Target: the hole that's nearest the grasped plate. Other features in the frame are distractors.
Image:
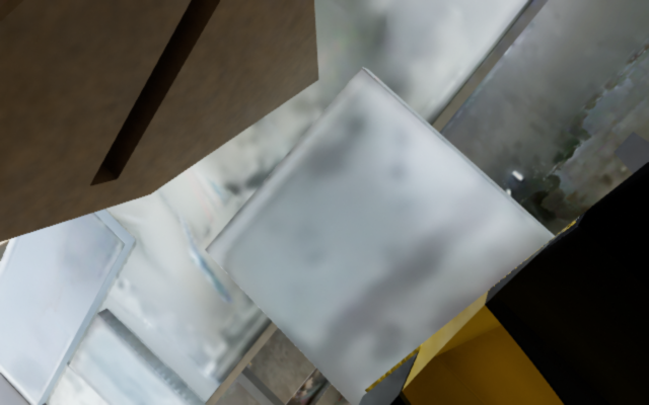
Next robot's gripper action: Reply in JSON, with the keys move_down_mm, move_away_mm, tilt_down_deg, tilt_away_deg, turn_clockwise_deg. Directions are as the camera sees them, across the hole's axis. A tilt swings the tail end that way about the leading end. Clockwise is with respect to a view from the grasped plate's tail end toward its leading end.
{"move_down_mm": 4.7, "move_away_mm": -6.8, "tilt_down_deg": -1, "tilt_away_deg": 1, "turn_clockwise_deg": -7}
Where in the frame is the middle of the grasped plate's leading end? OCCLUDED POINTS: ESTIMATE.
x=280, y=162
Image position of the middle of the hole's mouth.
x=158, y=86
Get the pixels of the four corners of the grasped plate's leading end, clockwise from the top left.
x=357, y=62, x=365, y=66, x=218, y=244, x=203, y=250
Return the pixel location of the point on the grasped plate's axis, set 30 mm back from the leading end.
x=415, y=294
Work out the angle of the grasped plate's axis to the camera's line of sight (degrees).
75.4°
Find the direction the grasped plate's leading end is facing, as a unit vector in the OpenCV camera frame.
[-0.71, -0.69, 0.14]
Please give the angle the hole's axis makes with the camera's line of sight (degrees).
61.2°
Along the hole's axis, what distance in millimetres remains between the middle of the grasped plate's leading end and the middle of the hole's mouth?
21 mm
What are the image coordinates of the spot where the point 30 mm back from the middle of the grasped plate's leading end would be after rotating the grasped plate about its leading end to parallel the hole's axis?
x=417, y=292
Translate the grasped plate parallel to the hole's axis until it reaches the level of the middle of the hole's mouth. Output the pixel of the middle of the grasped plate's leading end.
x=193, y=79
